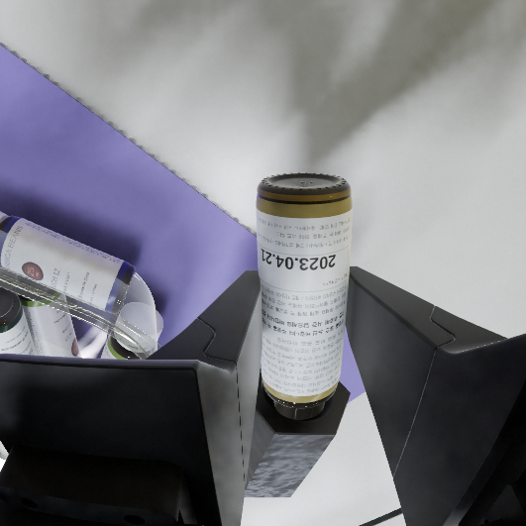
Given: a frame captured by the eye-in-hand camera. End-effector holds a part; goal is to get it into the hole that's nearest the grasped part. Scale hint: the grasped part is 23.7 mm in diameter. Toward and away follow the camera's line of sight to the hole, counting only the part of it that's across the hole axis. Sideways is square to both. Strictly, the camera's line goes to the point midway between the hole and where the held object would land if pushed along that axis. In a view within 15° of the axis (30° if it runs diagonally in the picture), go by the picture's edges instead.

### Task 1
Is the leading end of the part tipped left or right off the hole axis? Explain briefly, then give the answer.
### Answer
Leading end at (299, 402)
50 mm back along its center line: (303, 256)
If it were straight, that would be at (359, 274)
The difference has a component of 59.0 px left
At about 3.96 px/mm, that's 59.0 / 3.96 = 14.9 mm
Its tail end leans asin(14.9 / 50) = 17° that way, so its leading end points right
So: right
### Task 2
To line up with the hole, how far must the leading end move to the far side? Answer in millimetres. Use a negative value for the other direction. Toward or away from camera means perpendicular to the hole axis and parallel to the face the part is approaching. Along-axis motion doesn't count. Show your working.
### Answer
Leading end at (299, 402), hole at (297, 390)
Gap along the axis ≈ 5.0 mm
Pushed straight in, it lands at (294, 411)
Its miss has a component of 19.8 px to the near side
Scale that way ≈ 2.19 px/mm
Offset = 19.8 / 2.19 = 9.0 mm
So: 9.0
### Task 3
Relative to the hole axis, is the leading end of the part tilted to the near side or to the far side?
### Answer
near side
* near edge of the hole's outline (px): (284, 416)
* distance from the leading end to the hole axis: 9.3 mm
